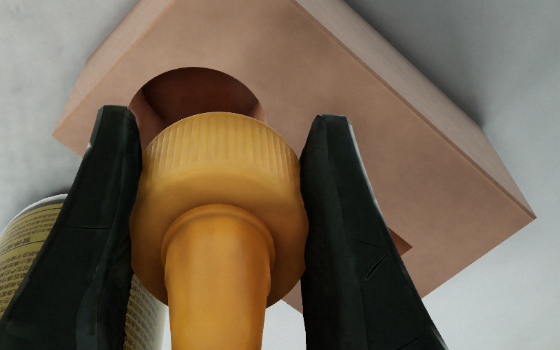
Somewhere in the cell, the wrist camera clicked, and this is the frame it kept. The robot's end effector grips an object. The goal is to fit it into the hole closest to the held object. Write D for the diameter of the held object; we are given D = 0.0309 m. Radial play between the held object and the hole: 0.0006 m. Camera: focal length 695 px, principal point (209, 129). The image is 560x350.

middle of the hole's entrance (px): (195, 132)
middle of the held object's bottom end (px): (219, 186)
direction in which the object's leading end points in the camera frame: [0.02, -0.44, 0.90]
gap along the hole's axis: 28.7 mm
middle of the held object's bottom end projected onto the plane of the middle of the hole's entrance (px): (222, 113)
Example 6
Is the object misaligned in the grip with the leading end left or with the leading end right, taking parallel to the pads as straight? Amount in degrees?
right, 1°
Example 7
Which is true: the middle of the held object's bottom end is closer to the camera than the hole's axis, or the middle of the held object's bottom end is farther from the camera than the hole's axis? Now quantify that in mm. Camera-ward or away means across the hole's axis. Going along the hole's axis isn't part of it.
closer, 5.4 mm
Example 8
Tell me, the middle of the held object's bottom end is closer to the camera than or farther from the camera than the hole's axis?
closer
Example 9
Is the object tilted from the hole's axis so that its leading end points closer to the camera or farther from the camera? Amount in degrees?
farther, 4°
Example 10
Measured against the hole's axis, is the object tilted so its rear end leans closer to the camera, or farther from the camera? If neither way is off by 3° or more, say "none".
closer
